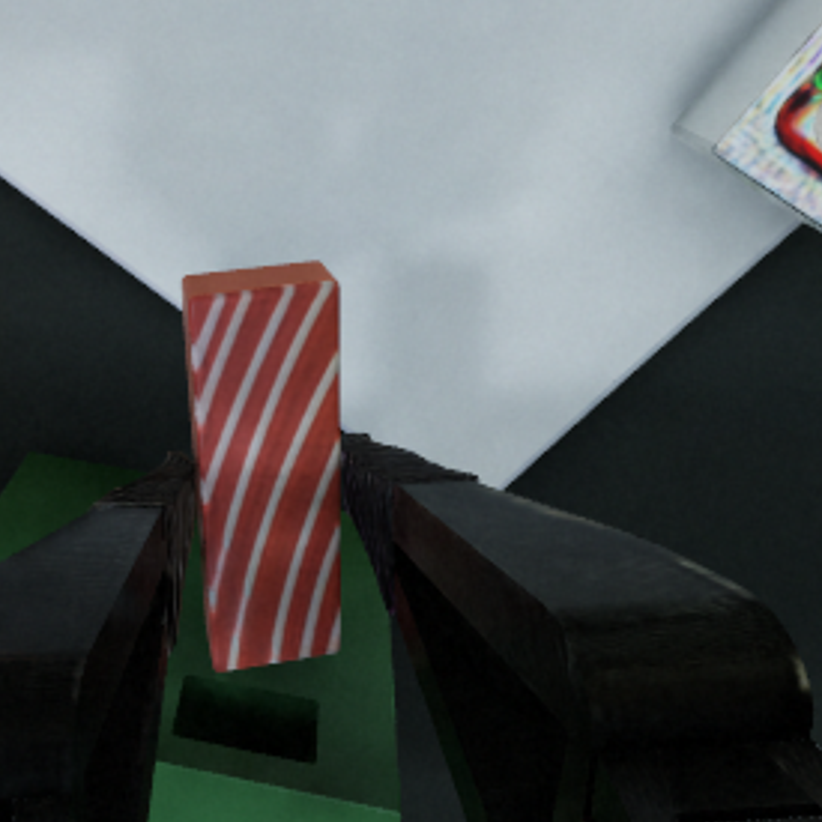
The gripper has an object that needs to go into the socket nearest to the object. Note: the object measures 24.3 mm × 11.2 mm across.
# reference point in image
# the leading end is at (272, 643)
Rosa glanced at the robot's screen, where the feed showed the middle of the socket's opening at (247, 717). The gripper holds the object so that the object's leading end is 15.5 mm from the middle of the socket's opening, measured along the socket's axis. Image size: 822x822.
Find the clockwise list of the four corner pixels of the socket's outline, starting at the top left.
(184, 673), (319, 700), (316, 765), (170, 734)
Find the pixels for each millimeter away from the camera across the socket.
4.4
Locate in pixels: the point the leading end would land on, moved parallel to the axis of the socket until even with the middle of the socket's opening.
(262, 702)
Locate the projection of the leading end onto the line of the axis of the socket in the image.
(257, 657)
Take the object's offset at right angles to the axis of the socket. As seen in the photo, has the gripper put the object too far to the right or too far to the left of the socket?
It has put it too far to the right.
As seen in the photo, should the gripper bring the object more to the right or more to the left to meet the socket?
It should bring it more to the left.
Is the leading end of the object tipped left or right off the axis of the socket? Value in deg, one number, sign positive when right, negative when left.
10
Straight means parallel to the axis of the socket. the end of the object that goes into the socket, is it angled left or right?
right
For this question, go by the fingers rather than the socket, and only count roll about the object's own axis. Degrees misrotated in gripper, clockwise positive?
-8°
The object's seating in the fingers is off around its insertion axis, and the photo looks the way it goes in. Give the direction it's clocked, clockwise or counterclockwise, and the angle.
counterclockwise, 8°
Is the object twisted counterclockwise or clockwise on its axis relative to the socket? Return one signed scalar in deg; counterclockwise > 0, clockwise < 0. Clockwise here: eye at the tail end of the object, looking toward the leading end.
17
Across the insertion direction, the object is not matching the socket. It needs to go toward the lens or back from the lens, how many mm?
Toward the lens, 4 mm.
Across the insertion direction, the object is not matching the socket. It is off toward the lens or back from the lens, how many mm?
Back from the lens, 4 mm.
